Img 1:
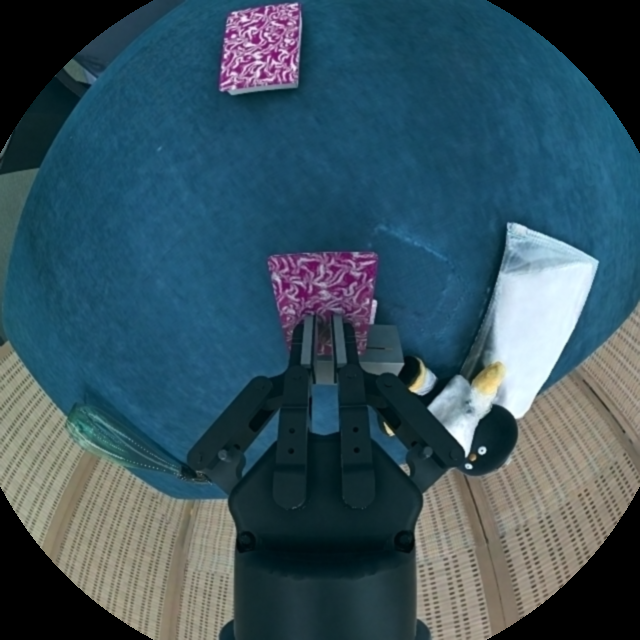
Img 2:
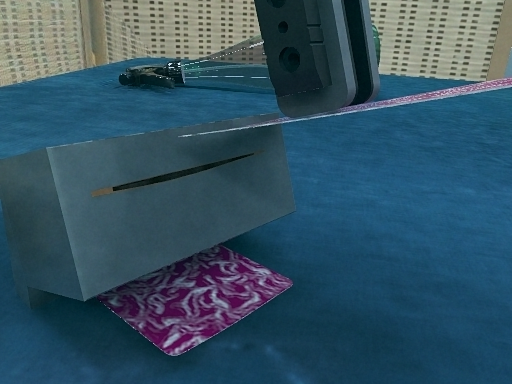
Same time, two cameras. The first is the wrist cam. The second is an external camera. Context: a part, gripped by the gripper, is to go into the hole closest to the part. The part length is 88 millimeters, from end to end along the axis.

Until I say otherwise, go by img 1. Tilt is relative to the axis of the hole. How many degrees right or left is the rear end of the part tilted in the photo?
5° left.
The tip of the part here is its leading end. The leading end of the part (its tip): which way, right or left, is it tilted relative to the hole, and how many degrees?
Right, 5°
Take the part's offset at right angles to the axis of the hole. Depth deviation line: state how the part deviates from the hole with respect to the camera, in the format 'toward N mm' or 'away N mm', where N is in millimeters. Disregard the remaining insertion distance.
toward 13.9 mm
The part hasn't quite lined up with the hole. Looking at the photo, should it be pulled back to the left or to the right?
It should be pulled back to the right.
